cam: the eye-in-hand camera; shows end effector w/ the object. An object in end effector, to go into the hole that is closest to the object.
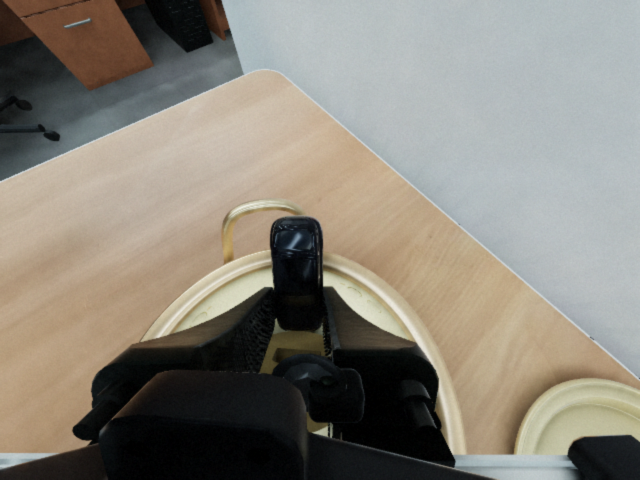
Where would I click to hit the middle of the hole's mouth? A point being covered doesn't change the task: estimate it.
[297, 356]
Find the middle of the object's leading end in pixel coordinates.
[301, 328]
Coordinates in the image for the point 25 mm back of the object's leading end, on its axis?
[299, 291]
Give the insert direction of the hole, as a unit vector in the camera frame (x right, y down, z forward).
[-0.08, 1.00, 0.05]
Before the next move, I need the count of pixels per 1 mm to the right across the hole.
1.6
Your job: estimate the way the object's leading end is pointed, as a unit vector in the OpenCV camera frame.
[0.01, 0.97, 0.25]
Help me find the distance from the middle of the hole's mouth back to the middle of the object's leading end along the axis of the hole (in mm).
17.8 mm
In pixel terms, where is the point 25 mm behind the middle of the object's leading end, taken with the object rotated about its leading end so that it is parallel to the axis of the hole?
[304, 288]
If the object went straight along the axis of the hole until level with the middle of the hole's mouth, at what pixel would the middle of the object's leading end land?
[298, 357]
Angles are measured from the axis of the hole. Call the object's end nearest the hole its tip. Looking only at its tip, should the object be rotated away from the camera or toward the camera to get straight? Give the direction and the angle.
Toward the camera, 11°
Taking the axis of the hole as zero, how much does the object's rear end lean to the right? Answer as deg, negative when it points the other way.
-6
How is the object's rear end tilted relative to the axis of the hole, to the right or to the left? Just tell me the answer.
left
